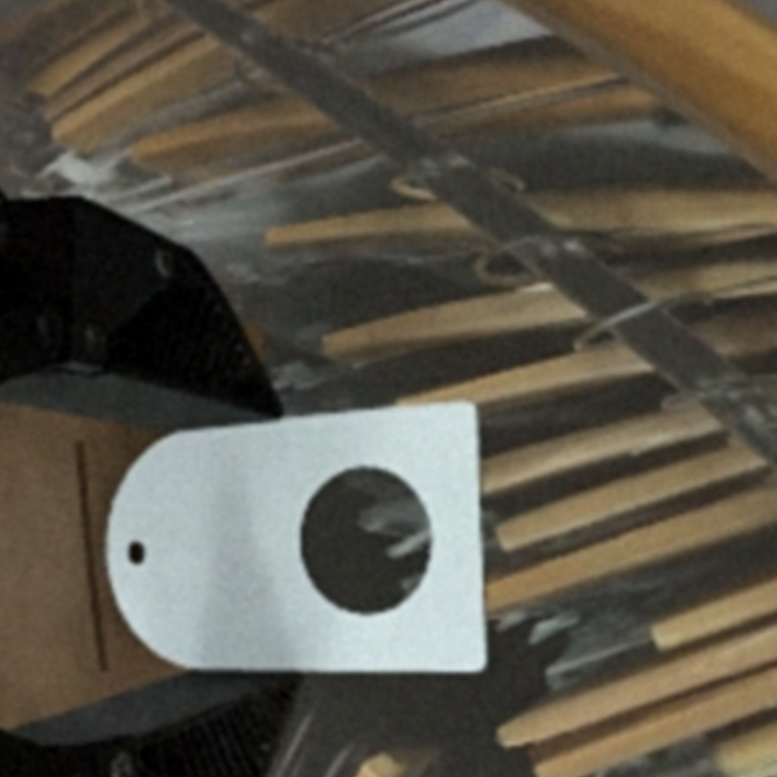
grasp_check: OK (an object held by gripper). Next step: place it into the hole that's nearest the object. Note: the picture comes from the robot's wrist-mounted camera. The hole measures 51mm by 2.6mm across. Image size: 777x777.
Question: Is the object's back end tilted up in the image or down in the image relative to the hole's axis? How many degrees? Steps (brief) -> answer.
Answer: Leading end at x=108, y=554
50 mm back along its center line: x=298, y=543
If it were straight, that would be at x=286, y=541
The difference has a component of 3.3 px down in the image
At about 5.14 px/mm, that's 3.3 / 5.14 = 0.6 mm
Its back end leans asin(0.6 / 50) = 1° that way, so its leading end points up in the image
Final answer: Down, 1°
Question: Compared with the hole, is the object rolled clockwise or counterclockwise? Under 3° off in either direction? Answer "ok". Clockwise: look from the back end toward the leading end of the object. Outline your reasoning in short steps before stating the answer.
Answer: Across its leading end, its midline runs from x=106, y=516 to x=110, y=592
Matched to the hole, that would run from x=105, y=516 to x=112, y=592
So it's rolled about 4° clockwise
Final answer: Clockwise
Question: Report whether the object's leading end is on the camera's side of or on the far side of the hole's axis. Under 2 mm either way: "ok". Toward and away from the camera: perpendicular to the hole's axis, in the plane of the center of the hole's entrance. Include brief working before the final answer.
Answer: Leading end at x=108, y=554, hole at x=89, y=556
Gap along the axis ≈ 1.5 mm
Pushed straight in, it lands at x=104, y=555
Its miss has a component of 14.5 px away from the camera
Scale that way ≈ 3.18 px/mm
Offset = 14.5 / 3.18 = 4.6 mm
Final answer: Far side
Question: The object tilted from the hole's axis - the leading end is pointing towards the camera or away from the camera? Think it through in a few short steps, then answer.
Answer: If it were straight, the object would be seen about 44° from end-on
It's seen about 49° from end-on
Its back end leans 49 - 44 = 5° away from the camera, so its leading end points towards the camera
Final answer: Towards
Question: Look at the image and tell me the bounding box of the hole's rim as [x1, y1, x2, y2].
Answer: [75, 439, 108, 672]
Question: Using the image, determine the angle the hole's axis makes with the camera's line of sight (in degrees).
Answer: 43°
